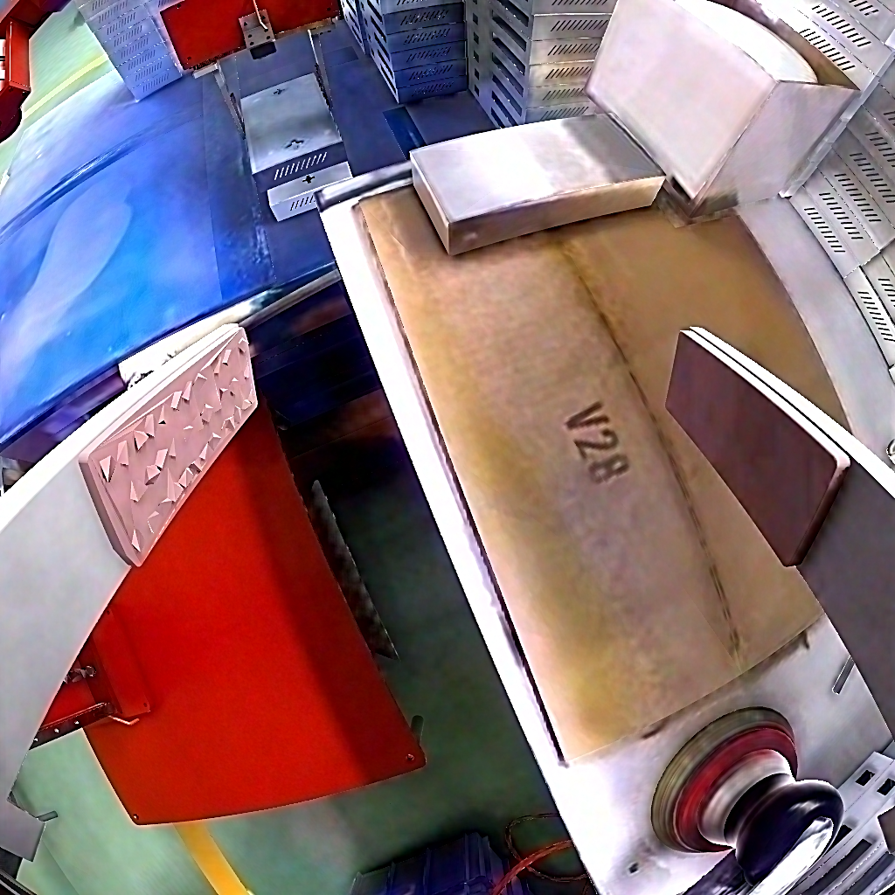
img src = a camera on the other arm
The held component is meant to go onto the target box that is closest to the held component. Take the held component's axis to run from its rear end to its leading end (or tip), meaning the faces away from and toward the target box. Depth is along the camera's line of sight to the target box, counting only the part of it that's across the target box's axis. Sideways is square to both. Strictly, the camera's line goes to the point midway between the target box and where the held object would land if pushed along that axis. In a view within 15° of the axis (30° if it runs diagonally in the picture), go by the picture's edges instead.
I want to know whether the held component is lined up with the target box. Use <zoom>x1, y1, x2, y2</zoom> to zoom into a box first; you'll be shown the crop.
<zoom>140, 90, 400, 350</zoom>
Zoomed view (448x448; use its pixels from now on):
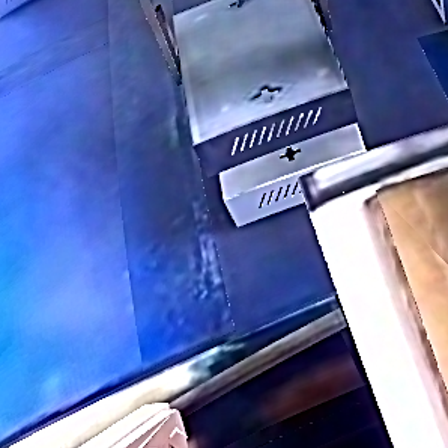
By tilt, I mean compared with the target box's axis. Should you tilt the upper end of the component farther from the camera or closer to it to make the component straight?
closer
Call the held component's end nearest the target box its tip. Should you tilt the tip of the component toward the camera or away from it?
away
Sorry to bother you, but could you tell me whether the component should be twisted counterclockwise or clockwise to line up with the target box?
Clockwise
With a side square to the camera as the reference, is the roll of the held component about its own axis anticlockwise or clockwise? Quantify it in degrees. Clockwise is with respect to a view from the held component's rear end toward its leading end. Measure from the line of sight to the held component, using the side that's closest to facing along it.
clockwise, 2°
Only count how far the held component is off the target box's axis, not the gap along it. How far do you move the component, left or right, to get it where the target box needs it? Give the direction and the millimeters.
3 mm right
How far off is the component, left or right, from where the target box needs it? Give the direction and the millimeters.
3 mm left
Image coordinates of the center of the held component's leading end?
(261, 77)
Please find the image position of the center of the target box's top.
(274, 97)
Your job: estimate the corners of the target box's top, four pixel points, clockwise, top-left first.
(200, 58), (320, 16), (366, 149), (222, 201)
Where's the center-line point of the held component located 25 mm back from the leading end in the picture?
(251, 48)
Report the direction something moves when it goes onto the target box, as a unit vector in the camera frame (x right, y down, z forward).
[0.02, 0.19, 0.98]
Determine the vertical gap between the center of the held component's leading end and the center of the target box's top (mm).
26 mm
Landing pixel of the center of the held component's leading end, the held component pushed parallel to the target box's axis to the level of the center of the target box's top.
(272, 104)
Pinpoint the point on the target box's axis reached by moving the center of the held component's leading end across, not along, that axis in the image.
(264, 70)
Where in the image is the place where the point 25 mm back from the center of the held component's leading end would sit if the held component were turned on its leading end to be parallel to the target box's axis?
(251, 49)
